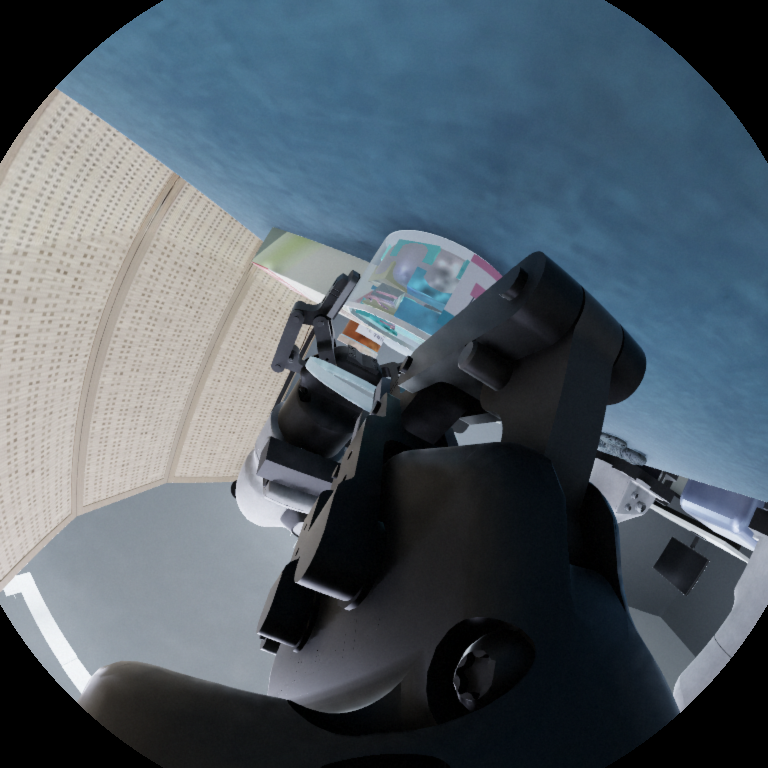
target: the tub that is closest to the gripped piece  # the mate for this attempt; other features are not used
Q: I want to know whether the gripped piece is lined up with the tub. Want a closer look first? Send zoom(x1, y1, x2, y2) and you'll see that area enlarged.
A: zoom(250, 250, 560, 560)
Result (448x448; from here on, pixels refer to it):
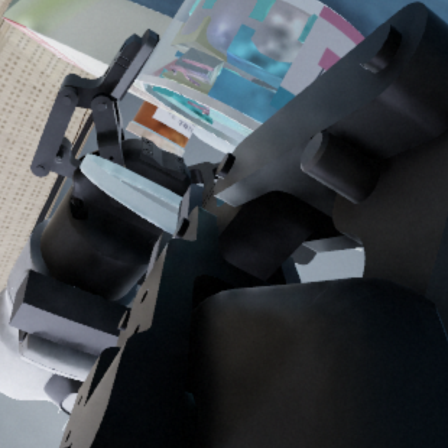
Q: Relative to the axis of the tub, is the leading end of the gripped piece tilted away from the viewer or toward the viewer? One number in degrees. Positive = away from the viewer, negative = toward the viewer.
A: 0.7
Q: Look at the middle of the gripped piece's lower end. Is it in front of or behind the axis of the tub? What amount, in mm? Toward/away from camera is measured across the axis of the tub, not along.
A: Hard to tell from this view: somewhere between 15.0 mm in front and 10.0 mm behind. I'd look again from closer, or from another side.
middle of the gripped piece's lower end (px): (194, 211)
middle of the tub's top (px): (231, 135)
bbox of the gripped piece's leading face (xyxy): [87, 153, 300, 273]
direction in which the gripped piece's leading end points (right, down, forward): [0.48, -0.87, -0.04]
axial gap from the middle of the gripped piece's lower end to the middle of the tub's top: 37.2 mm
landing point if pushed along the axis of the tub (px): (236, 134)
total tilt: 0.8 degrees
